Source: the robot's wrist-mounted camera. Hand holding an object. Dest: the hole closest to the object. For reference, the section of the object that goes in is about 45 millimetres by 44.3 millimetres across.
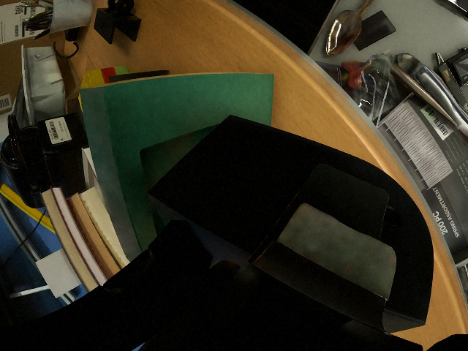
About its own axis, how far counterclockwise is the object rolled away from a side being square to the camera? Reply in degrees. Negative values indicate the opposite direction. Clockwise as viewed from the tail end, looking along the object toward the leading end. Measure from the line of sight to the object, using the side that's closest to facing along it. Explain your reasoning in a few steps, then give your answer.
Across its leading end, its midline runs from (167, 230) to (231, 154)
Square to the camera, that would run from (180, 237) to (225, 138)
So it's rolled about 31° clockwise
=> -31

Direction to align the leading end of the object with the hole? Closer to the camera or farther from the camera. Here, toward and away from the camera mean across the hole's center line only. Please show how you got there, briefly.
Leading end at (202, 187), hole at (188, 179)
Gap along the axis ≈ 16.9 mm
Pushed straight in, it lands at (176, 175)
Its miss has a component of 12.8 px closer to the camera
Scale that way ≈ 1.5 px/mm
Offset = 12.8 / 1.5 = 8.5 mm
=> Farther

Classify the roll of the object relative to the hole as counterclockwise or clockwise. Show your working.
Across its leading end, its midline runs from (167, 230) to (231, 154)
Matched to the hole, that would run from (163, 217) to (230, 166)
So it's rolled about 18° counterclockwise
=> Counterclockwise

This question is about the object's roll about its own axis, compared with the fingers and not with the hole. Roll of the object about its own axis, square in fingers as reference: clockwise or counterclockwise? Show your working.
Across its leading end, its midline runs from (167, 230) to (231, 154)
Square in the fingers, that would run from (165, 226) to (231, 159)
So it's rolled about 7° counterclockwise
=> Counterclockwise

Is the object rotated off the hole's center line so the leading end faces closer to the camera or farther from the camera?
Closer

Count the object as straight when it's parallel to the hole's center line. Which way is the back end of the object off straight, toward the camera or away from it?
Away from the camera, by 10°.

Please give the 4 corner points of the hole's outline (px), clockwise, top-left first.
(138, 149), (218, 123), (219, 198), (158, 238)

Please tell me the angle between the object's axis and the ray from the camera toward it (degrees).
62°

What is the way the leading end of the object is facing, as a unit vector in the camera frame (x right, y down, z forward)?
[-0.86, -0.35, 0.37]
